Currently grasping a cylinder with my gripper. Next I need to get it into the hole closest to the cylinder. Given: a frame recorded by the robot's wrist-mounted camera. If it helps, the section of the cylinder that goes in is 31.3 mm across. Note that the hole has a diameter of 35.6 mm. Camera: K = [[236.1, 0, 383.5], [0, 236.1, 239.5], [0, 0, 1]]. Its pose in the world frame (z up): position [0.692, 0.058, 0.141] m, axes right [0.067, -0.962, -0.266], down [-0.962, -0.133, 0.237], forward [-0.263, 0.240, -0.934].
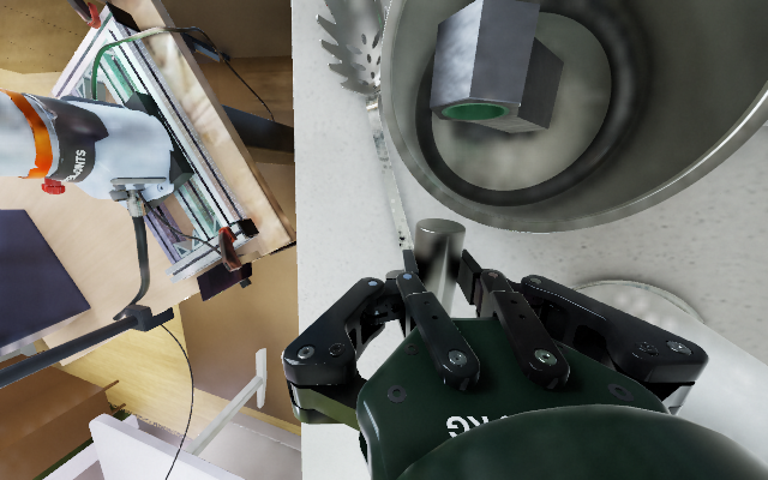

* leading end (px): [440, 224]
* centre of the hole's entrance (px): [474, 112]
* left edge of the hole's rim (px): [445, 112]
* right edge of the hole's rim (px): [504, 112]
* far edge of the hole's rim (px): [472, 119]
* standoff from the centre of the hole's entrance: 69.9 mm
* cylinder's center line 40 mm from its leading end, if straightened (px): [433, 282]
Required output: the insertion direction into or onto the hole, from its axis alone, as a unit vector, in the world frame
[1.00, 0.00, 0.00]
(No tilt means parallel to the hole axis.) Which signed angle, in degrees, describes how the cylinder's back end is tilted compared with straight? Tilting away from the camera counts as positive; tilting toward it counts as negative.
+7°
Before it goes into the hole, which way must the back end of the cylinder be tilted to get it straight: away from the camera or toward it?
The back end must be tilted 7° toward the camera.
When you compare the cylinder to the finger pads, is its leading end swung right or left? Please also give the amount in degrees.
right, 3°
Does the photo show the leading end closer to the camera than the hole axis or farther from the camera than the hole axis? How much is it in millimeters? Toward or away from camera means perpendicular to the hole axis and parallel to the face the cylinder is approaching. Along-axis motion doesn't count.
Can't tell exactly from this view: probably between 27.0 mm closer and 14.0 mm closer. I'd look again from closer, or from another side.
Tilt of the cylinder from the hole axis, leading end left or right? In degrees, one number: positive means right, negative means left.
0
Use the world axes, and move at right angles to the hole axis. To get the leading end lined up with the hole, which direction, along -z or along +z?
-z
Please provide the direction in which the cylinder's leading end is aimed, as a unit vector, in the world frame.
[0.99, 0.00, 0.12]
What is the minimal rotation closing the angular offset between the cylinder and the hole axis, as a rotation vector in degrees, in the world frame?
[0, 7, 0]
